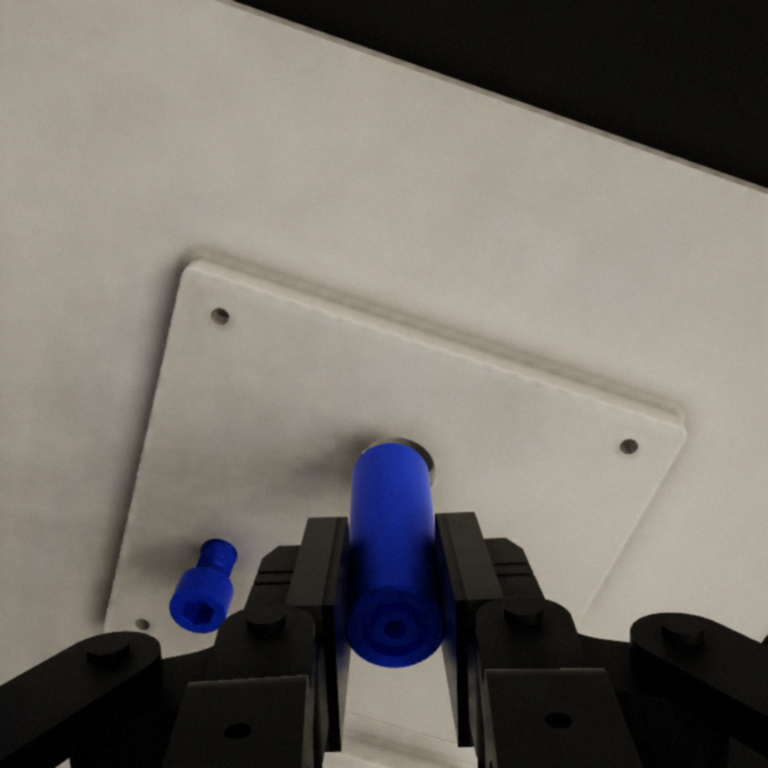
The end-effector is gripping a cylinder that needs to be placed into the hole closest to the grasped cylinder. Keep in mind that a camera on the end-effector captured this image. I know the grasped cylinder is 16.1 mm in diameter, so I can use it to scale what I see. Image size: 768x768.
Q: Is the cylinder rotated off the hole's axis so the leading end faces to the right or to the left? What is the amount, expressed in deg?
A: left, 4 degrees
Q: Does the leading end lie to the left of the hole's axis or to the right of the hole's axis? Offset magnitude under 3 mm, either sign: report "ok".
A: ok
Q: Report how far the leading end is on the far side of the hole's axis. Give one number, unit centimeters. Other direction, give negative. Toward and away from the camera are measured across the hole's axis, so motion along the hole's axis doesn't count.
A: -0.53
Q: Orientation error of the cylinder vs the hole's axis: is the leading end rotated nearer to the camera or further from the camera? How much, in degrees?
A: further, 5 degrees
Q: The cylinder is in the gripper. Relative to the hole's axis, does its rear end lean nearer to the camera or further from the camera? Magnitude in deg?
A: nearer, 5 degrees
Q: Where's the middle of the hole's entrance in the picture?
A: [395, 471]
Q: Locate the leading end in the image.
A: [390, 476]
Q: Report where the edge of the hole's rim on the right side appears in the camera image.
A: [434, 476]
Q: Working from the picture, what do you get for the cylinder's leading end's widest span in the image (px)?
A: 77 px
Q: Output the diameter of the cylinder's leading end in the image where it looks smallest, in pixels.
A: 67 px
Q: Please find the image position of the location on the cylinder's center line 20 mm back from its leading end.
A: [392, 528]
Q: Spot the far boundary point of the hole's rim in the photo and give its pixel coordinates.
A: [391, 502]
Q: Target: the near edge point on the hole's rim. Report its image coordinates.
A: [399, 438]
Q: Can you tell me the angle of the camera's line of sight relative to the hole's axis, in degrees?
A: 34 degrees
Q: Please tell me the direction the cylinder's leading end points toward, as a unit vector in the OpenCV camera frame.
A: [-0.01, -0.39, 0.92]
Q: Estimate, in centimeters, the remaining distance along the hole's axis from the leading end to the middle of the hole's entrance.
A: 1.01 cm
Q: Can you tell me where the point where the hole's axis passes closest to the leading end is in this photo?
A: [392, 497]
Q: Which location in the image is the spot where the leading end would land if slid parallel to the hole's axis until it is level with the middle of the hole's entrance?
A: [393, 450]
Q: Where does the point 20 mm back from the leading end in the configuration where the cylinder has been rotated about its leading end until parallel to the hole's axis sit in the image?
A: [382, 535]
